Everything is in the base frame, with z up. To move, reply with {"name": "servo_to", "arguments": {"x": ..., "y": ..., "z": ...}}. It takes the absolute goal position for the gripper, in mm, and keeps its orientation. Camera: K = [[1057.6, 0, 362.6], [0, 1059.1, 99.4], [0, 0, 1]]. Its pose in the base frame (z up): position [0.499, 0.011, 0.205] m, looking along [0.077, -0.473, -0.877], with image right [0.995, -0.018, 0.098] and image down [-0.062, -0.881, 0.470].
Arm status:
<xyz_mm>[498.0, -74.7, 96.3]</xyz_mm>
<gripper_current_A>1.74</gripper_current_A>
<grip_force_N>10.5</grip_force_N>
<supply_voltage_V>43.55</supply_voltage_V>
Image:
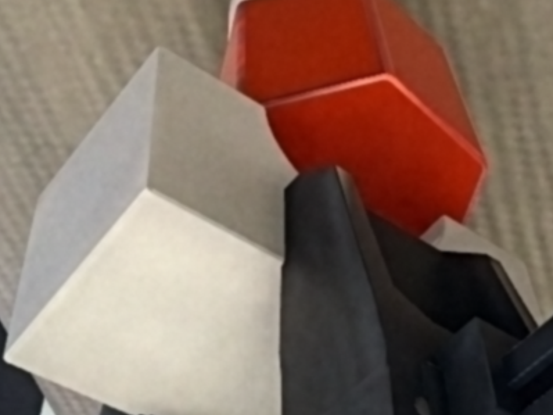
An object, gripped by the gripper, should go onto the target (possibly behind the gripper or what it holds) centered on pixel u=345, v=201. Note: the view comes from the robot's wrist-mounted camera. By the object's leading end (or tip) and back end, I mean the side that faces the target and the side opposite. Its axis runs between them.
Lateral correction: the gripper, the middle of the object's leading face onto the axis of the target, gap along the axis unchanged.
{"name": "servo_to", "arguments": {"x": 506.2, "y": -77.2, "z": 96.3}}
